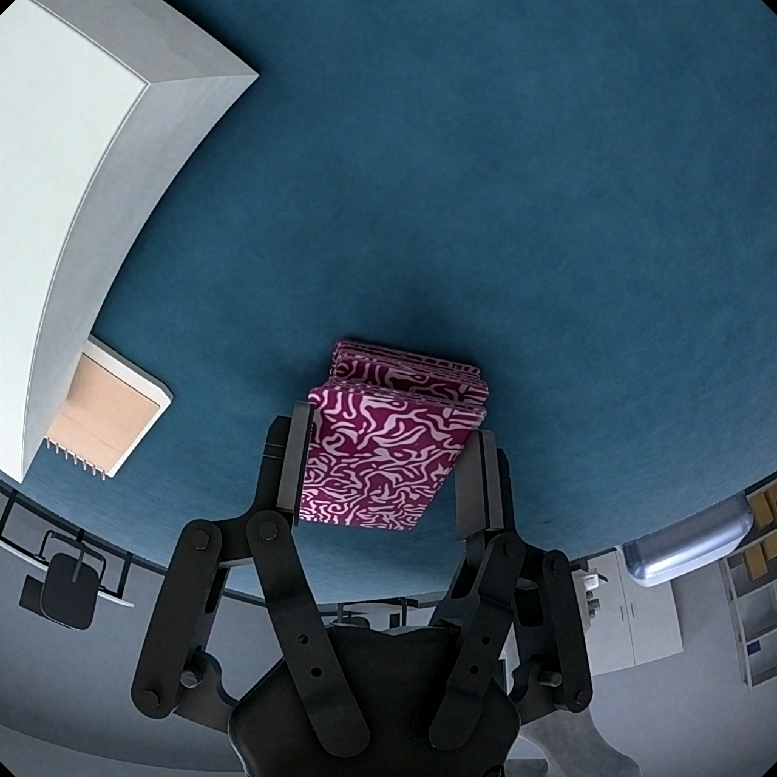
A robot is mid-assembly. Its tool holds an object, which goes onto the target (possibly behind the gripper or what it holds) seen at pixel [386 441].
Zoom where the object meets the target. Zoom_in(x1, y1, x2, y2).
zoom_in(220, 200, 550, 530)
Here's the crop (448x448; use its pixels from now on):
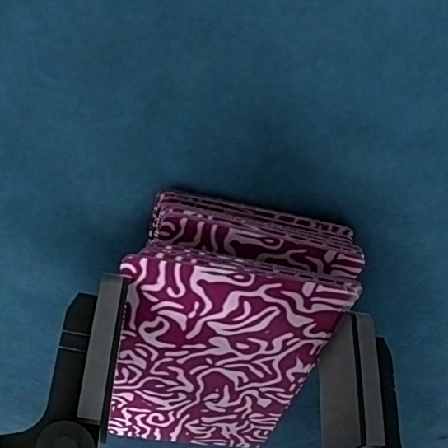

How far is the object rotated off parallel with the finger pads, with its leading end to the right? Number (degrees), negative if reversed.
0

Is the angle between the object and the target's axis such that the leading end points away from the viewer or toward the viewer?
away

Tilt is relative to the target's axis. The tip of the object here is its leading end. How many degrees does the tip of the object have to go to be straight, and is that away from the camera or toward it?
6°, toward the camera

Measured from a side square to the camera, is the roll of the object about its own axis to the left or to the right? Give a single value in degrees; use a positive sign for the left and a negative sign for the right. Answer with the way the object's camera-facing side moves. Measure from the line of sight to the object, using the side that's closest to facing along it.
-15

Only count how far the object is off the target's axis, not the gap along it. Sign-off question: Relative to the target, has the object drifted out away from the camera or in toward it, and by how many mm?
In toward the camera, 1 mm

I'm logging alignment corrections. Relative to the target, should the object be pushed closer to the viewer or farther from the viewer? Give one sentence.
It should be pushed farther from the viewer.

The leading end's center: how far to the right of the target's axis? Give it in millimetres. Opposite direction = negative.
-3

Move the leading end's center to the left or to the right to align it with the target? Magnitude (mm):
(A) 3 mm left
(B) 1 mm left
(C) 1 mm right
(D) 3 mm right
D

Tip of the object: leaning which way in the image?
Left

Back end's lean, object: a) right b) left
a
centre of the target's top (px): (225, 328)
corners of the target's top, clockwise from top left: (162, 212), (370, 258), (264, 397), (121, 375)
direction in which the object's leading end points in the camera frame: [-0.02, -0.66, 0.75]
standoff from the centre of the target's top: 15 mm
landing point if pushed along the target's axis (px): (217, 325)
